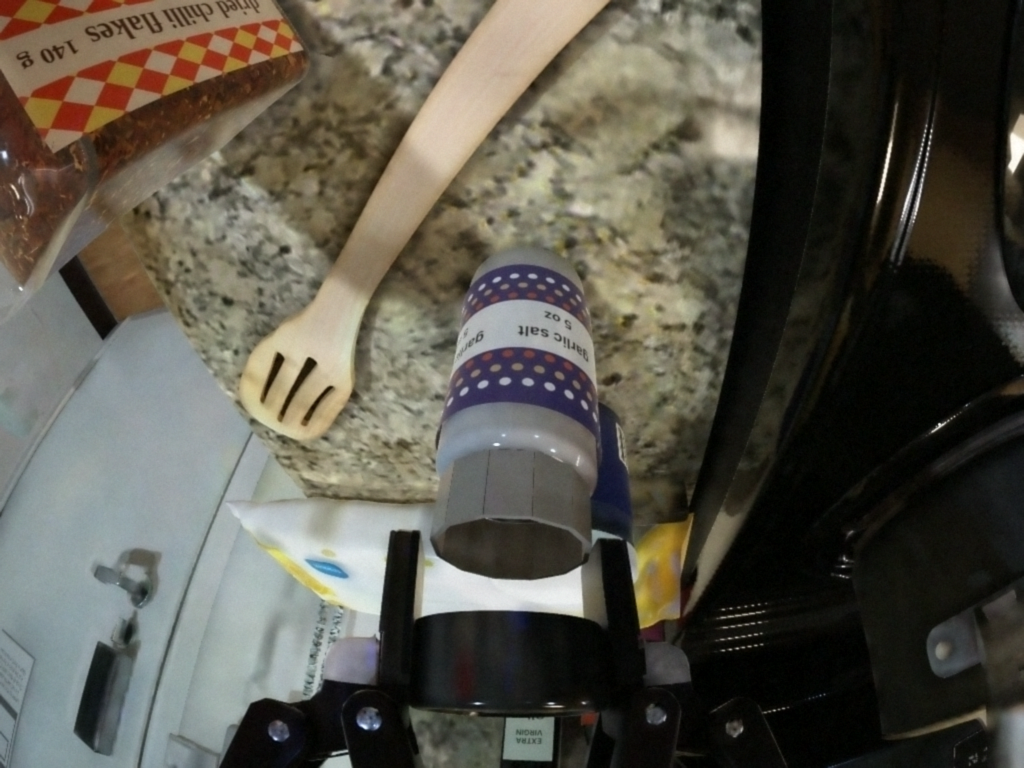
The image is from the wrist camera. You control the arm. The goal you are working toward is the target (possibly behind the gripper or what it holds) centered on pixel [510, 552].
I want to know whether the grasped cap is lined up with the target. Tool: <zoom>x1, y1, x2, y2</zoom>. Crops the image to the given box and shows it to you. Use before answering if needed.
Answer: <zoom>280, 388, 660, 768</zoom>
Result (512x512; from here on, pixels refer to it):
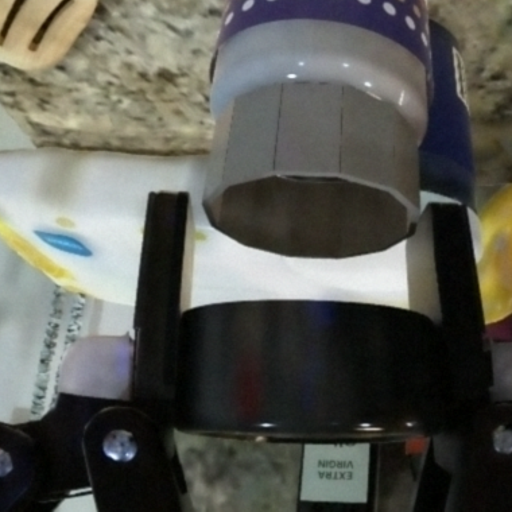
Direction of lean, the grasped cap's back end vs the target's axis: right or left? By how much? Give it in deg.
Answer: 5° right
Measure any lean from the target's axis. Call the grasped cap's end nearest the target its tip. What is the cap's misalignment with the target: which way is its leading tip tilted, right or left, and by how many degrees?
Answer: Left, 5 degrees
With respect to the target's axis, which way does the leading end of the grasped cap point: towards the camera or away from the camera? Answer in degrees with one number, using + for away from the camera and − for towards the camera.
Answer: -1
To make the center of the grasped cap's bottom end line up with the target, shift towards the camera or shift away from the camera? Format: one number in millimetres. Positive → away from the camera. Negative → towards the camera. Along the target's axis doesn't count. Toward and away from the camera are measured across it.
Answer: -7
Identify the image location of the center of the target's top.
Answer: (310, 221)
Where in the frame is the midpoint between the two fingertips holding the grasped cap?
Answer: (305, 210)
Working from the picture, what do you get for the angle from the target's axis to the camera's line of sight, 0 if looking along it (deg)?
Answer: 66
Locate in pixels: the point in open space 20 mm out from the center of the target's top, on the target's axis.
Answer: (303, 328)
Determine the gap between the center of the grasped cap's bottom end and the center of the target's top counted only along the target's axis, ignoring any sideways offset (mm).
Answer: 18
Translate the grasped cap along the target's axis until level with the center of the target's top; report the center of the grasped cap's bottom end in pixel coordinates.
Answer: (310, 236)
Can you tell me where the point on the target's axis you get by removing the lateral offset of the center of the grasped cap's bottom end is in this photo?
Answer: (304, 315)
